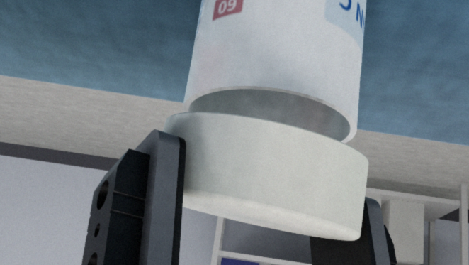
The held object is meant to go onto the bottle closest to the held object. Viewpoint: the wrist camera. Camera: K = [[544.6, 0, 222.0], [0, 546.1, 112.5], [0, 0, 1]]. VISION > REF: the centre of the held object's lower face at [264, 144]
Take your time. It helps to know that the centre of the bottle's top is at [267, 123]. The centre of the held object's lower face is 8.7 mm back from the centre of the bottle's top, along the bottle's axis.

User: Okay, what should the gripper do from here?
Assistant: Swing the held object's back end 4° right and 7° to the near side, pivoting on its leading end. Shift the held object 7.5 mm to the far side. Then push it straight on.
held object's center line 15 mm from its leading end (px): [253, 201]
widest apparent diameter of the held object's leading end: 207 px
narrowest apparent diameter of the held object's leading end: 43 px
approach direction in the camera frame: [0.15, -0.92, 0.36]
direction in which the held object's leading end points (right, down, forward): [0.22, -0.95, 0.24]
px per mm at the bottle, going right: 3.6
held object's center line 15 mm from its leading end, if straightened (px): [257, 200]
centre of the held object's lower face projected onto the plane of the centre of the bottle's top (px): [268, 113]
